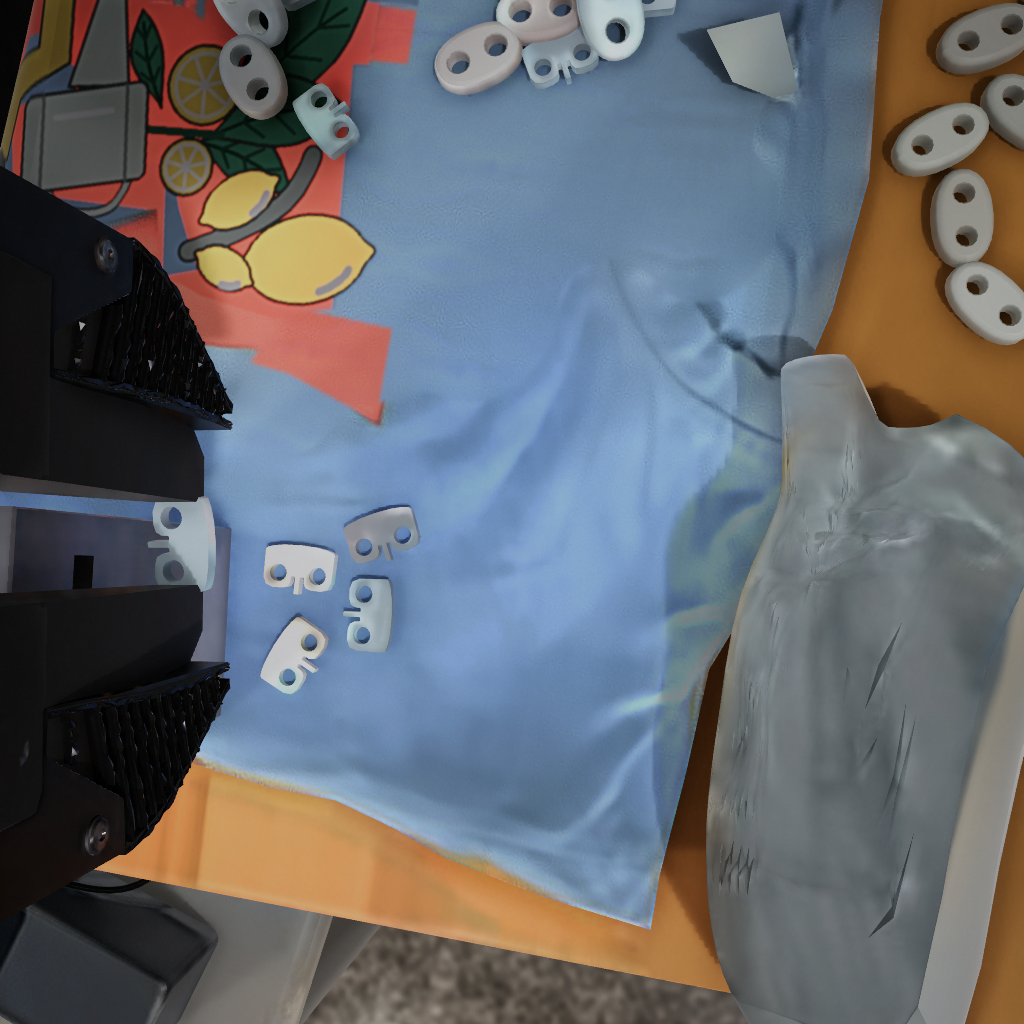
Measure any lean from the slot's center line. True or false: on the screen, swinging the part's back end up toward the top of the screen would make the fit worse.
True
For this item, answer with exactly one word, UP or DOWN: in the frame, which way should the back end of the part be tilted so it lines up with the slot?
DOWN
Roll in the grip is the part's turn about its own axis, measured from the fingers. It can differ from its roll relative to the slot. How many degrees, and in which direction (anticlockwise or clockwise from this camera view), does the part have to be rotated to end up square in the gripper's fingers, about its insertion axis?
7°, clockwise
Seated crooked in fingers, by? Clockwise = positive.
-7°
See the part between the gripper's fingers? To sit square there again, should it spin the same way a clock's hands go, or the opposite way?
It should spin the same way as a clock's hands, by 7°.
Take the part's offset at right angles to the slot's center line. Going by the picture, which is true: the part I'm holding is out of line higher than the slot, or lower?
higher
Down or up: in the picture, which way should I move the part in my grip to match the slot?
down
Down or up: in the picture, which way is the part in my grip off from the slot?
up
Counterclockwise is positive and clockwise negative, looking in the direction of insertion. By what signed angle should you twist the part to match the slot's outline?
-8°
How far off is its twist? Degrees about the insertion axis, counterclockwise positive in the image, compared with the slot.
+8
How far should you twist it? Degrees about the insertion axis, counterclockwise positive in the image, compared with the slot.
-8
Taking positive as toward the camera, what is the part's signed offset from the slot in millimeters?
-3 mm
